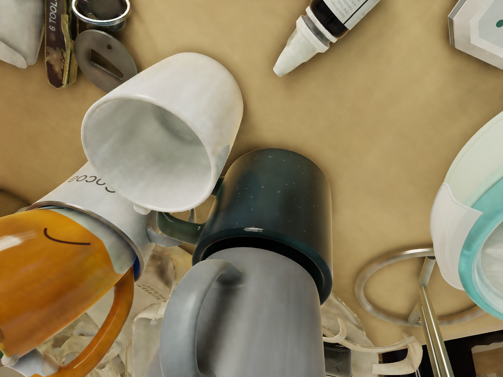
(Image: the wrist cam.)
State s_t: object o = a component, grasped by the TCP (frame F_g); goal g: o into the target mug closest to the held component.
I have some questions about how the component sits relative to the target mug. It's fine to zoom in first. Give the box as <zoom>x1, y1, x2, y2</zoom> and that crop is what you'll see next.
<zoom>90, 117, 350, 377</zoom>
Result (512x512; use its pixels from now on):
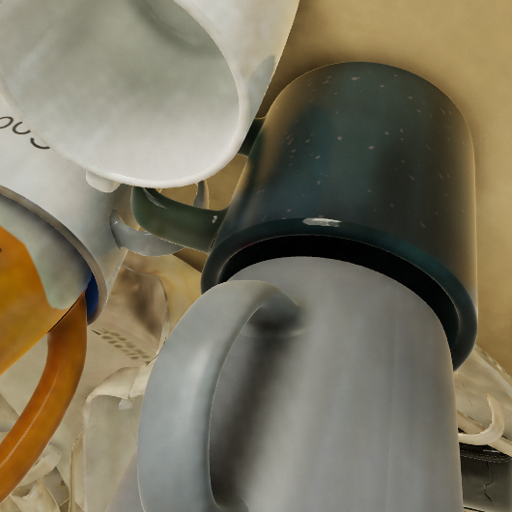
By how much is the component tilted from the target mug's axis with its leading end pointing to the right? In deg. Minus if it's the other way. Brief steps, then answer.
Leading end at [328, 331]
30 mm back along its center line: [309, 423]
If it were straight, that would be at [309, 424]
The difference has a component of 0.0 px to the left
At about 3.54 px/mm, that's 0.0 / 3.54 = 0.0 mm
Its rear end leans asin(0.0 / 30) = 0° that way
Final answer: 0
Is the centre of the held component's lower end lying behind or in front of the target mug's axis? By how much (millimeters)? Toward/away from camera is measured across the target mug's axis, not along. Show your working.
Leading end at [328, 331], target mug at [332, 323]
Gap along the axis ≈ 7.0 mm
Pushed straight in, it lands at [331, 313]
Its miss has a component of 9.4 px toward the viewer
Scale that way ≈ 1.71 px/mm
Offset = 9.4 / 1.71 = 5.5 mm
Final answer: In front, 5.5 mm
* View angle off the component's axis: 58°
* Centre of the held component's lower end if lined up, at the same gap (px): [328, 341]
